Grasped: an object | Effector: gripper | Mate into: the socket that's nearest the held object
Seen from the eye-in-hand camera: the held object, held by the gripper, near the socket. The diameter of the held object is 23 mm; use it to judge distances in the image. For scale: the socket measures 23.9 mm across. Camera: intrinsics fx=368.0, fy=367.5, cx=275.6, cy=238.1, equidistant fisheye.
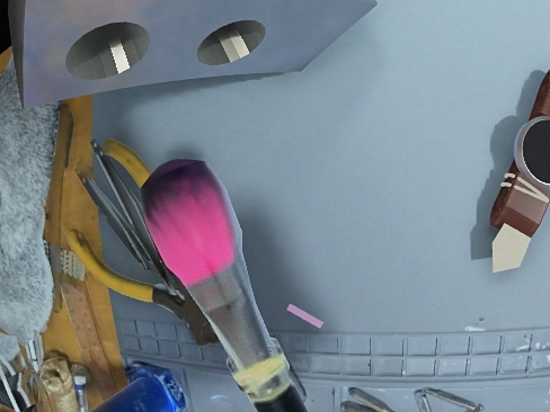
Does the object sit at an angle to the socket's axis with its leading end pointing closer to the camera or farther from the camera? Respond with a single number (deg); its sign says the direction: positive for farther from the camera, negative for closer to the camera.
-6.1
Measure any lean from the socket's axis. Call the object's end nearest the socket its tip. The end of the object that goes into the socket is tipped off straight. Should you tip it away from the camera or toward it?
away
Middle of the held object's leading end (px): [168, 164]
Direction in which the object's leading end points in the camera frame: [-0.39, -0.91, -0.10]
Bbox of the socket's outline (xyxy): [65, 21, 149, 79]
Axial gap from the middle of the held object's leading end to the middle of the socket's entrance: 3.39 cm
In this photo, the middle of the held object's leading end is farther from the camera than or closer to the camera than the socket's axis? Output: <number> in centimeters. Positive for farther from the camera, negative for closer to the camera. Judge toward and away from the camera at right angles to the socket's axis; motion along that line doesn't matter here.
+0.98
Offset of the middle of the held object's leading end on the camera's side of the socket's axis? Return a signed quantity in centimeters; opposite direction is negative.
-0.98
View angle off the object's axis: 78.7°
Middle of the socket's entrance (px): [108, 52]
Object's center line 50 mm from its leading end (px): [242, 333]
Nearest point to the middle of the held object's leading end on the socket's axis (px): [145, 160]
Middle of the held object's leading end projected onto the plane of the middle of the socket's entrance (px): [130, 64]
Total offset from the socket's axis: 1.10 cm
